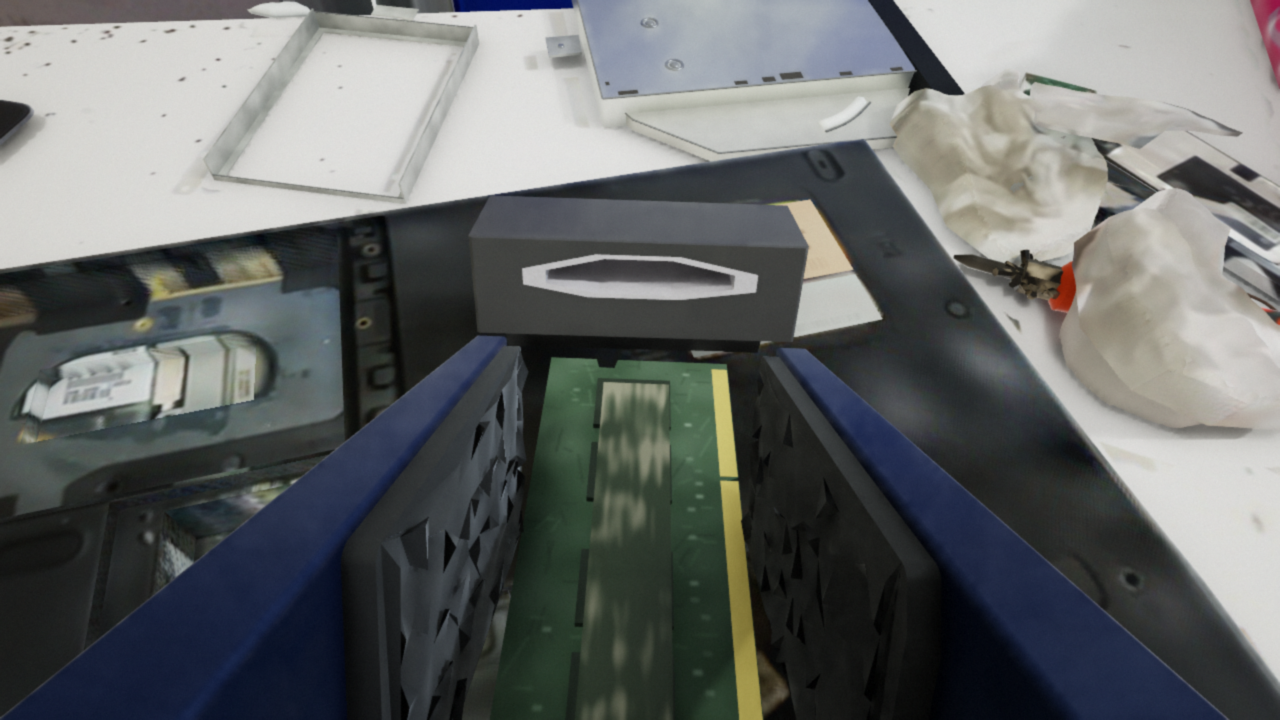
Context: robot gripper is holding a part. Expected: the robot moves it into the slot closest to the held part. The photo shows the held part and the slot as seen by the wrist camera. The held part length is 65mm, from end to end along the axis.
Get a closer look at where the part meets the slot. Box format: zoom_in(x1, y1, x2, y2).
zoom_in(260, 60, 920, 720)
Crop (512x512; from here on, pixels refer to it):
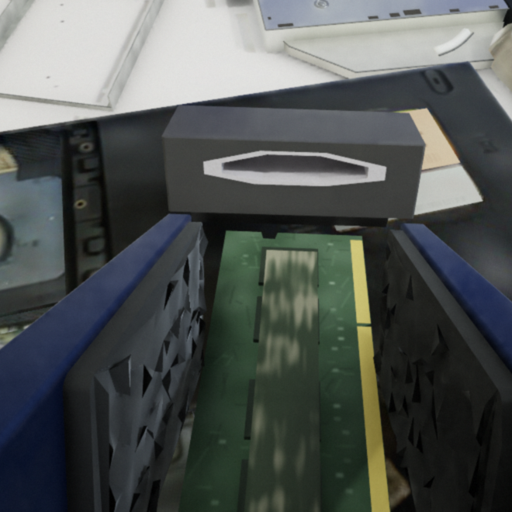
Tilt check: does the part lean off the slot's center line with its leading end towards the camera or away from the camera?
towards
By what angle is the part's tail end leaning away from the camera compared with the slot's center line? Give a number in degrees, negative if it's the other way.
10
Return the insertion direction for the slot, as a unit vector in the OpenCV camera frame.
[0.00, -0.52, 0.85]
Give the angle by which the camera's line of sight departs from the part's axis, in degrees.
42
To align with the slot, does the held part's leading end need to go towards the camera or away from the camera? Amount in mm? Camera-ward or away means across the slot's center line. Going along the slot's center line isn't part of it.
9.6 mm towards
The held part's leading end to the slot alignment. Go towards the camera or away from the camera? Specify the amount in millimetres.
9.6 mm towards
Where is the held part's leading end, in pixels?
(294, 235)
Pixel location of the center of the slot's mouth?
(295, 168)
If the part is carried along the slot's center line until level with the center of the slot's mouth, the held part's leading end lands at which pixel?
(294, 206)
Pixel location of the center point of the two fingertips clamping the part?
(292, 299)
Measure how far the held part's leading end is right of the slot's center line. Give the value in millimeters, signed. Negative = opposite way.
-0.2
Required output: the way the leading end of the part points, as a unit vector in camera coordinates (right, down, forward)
[0.02, -0.66, 0.75]
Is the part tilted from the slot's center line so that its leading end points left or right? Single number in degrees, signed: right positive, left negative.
1
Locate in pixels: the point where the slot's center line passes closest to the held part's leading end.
(295, 195)
